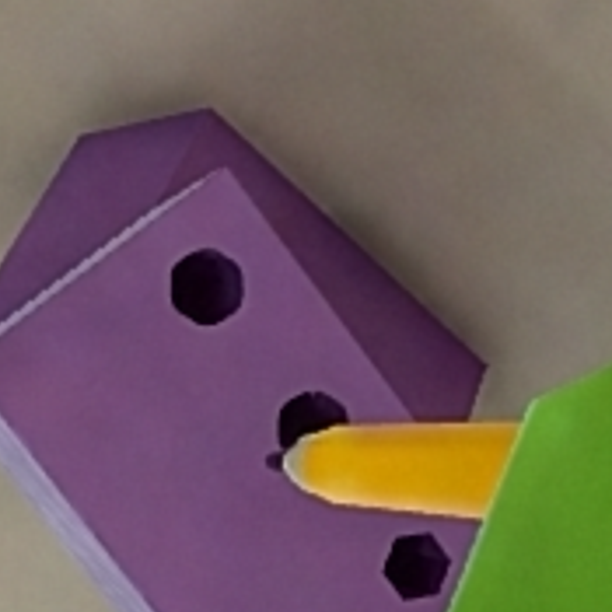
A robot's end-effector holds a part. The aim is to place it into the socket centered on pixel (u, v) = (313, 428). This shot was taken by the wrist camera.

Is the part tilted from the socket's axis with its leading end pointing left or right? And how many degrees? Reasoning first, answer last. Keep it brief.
Leading end at (271, 461)
50 mm back along its center line: (415, 467)
If it were straight, that would be at (403, 468)
The difference has a component of 12.7 px right
At about 11.2 px/mm, that's 12.7 / 11.2 = 1.1 mm
Its rear end leans asin(1.1 / 50) = 1° that way, so its leading end points left
Answer: 1 deg left

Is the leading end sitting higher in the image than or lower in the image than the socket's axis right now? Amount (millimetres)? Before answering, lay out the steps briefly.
Leading end at (271, 461), socket at (313, 428)
Gap along the axis ≈ 14.4 mm
Pushed straight in, it lands at (242, 460)
Its miss has a component of 31.4 px down in the image
Scale that way ≈ 8.64 px/mm
Offset = 31.4 / 8.64 = 3.6 mm
Answer: 3.6 mm lower

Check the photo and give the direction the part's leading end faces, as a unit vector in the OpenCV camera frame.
[-0.30, 0.02, 0.95]

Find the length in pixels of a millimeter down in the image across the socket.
8.6

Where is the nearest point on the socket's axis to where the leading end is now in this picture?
(345, 428)
